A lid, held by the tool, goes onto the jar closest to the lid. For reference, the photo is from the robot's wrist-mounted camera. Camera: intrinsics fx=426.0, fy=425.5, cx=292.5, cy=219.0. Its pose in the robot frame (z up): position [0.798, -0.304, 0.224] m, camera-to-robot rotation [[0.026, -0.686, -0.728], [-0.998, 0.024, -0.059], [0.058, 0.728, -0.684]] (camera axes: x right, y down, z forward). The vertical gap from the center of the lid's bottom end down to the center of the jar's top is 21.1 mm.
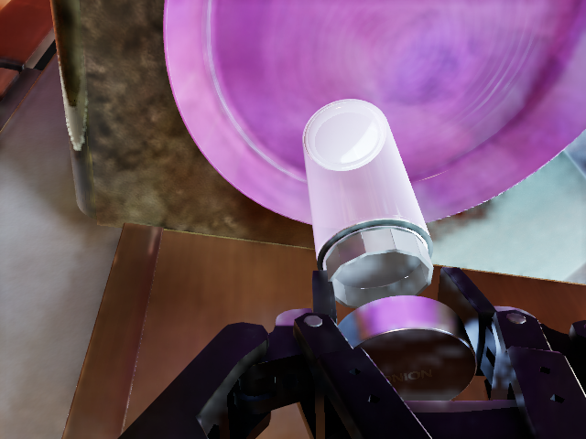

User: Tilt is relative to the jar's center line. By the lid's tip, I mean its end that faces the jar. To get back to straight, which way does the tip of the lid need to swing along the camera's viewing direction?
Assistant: Toward the camera
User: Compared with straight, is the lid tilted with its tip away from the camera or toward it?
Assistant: It's tilted with its tip away from the camera.
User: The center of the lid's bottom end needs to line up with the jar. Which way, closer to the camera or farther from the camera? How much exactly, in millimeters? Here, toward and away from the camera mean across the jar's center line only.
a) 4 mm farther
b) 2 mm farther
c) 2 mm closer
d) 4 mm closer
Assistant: d
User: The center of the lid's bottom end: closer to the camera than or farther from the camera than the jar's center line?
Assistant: farther
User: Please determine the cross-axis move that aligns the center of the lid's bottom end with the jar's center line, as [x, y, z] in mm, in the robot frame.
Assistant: [4.0, 1.9, 0.0]
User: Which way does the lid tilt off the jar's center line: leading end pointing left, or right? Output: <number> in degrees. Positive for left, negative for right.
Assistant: 0
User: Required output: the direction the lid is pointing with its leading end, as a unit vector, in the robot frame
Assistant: [-0.21, -0.07, -0.98]
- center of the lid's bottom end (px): [396, 342]
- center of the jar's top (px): [380, 282]
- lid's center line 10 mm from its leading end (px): [403, 368]
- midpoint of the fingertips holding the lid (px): [381, 292]
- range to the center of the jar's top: 15.7 cm
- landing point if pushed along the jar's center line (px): [383, 288]
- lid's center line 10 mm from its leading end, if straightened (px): [404, 372]
